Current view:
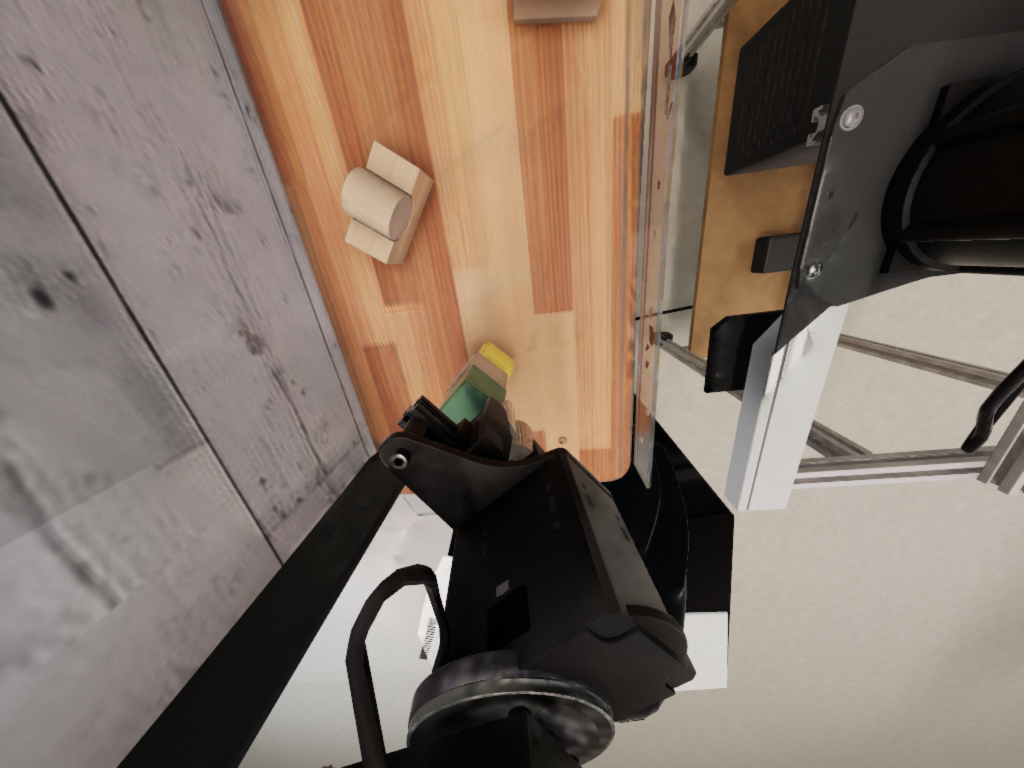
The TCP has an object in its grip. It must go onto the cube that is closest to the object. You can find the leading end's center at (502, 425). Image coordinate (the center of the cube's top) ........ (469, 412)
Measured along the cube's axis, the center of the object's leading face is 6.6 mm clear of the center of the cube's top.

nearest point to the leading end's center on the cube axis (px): (467, 417)
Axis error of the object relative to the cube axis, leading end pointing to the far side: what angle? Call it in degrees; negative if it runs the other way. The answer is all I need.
1.1
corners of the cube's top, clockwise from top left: (464, 379), (504, 410), (474, 442), (435, 414)
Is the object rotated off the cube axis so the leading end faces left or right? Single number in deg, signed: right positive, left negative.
-3.2
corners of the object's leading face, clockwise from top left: (472, 419), (508, 397), (532, 430), (497, 450)
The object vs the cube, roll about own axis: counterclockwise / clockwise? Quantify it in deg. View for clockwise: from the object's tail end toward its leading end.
clockwise, 16.0°
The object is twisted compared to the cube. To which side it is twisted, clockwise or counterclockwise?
Clockwise
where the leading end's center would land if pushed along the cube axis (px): (503, 419)
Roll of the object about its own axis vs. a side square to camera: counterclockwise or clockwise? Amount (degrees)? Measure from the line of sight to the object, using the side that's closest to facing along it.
counterclockwise, 35.8°
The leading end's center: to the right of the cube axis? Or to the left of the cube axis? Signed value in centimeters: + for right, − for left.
2.00
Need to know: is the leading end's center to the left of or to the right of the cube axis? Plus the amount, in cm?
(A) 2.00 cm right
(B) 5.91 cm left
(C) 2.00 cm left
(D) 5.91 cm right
A
